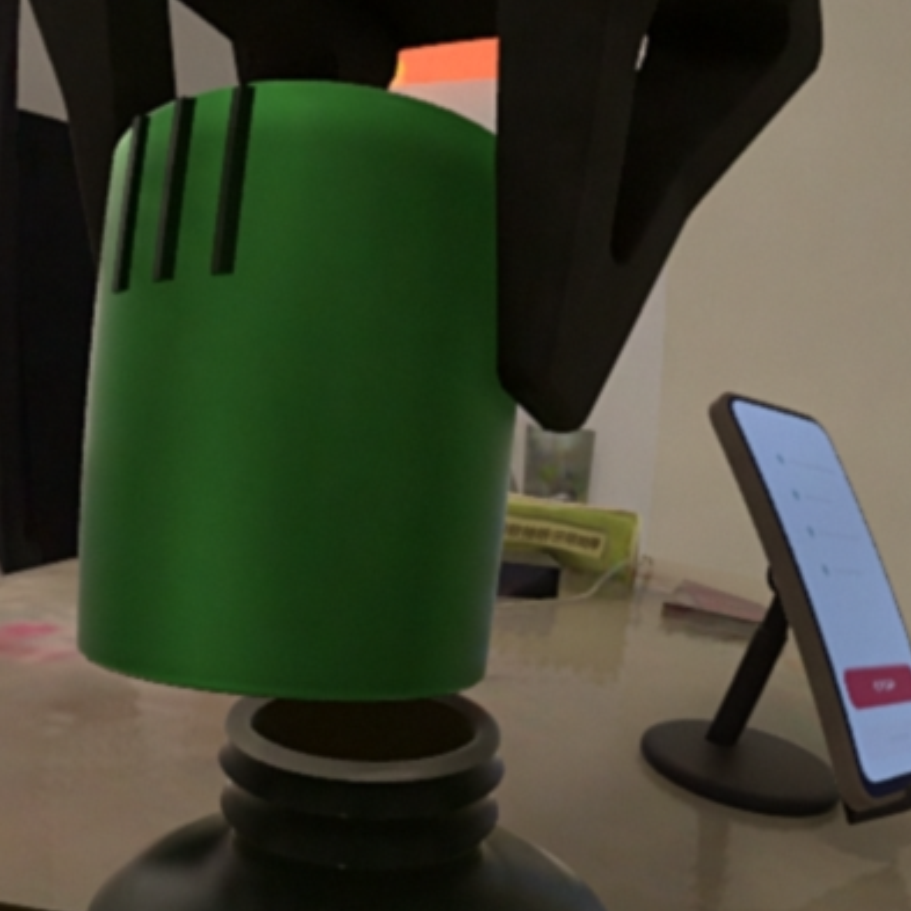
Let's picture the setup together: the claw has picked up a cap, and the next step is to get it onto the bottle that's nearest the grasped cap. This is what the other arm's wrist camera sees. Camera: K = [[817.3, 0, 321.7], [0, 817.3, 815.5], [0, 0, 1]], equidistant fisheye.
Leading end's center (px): [281, 652]
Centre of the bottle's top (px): [364, 712]
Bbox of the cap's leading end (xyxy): [76, 621, 484, 703]
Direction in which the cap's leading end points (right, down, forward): [-0.09, 0.93, 0.37]
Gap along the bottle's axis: 0.50 cm
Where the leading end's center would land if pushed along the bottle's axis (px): [281, 704]
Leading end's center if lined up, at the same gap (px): [366, 660]
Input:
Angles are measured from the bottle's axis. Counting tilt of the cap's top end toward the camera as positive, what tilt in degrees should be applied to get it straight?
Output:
6°
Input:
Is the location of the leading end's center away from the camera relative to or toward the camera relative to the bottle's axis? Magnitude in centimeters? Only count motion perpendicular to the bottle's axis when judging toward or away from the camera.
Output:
Away, 0.16 cm
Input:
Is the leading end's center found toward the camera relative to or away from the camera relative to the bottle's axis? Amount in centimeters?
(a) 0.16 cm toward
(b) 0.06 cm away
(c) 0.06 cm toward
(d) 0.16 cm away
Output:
d
